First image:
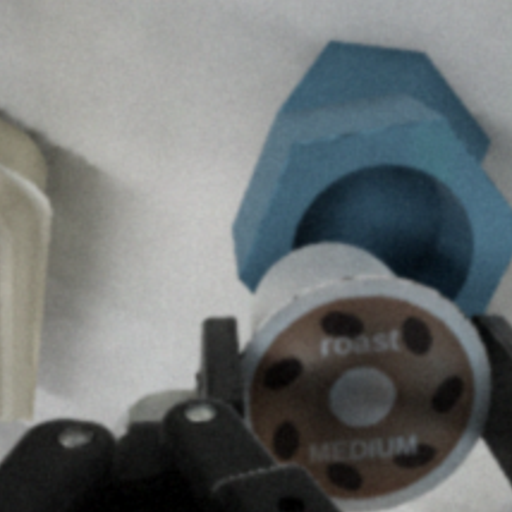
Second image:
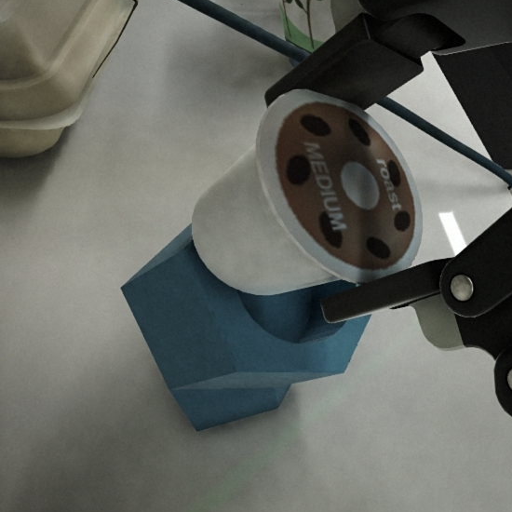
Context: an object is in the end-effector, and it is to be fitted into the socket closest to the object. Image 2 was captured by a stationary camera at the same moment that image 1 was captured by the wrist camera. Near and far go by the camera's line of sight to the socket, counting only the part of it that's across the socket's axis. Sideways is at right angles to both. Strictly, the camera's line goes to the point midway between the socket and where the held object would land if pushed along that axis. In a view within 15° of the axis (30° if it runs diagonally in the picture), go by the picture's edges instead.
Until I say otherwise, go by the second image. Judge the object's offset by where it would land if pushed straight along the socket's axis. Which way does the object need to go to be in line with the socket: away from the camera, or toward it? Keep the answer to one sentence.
It needs to go away from the camera.

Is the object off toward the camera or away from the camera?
toward the camera

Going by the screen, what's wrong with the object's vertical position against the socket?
It's high

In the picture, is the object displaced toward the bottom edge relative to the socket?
No

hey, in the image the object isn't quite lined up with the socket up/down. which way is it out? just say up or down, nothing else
up
